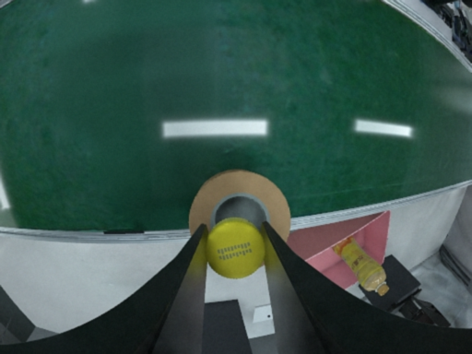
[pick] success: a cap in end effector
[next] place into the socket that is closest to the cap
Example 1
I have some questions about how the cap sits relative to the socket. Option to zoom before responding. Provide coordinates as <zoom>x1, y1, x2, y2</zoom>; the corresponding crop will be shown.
<zoom>150, 160, 290, 300</zoom>
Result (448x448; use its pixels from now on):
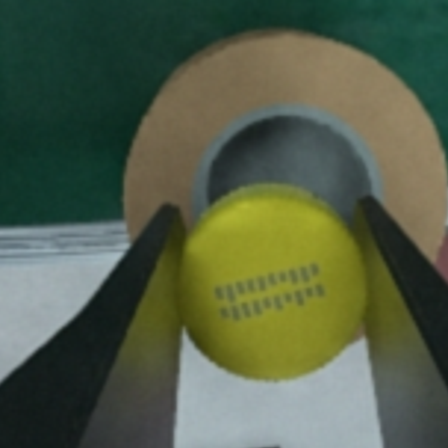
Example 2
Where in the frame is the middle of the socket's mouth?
(288, 200)
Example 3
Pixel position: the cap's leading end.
(270, 267)
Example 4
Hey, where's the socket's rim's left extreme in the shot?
(202, 200)
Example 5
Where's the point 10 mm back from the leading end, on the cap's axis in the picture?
(270, 279)
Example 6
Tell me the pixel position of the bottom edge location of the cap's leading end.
(270, 349)
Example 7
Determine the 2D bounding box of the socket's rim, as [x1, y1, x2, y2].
[203, 115, 372, 283]
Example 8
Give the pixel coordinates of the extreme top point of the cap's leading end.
(270, 182)
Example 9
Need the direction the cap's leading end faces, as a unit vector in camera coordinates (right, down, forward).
[-0.01, 0.11, 0.99]
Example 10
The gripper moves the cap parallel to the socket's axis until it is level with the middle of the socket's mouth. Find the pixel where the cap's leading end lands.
(269, 256)
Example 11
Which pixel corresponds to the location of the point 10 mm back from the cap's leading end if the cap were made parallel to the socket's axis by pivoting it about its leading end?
(271, 280)
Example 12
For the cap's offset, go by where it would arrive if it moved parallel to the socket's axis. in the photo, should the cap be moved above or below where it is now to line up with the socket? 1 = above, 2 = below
1
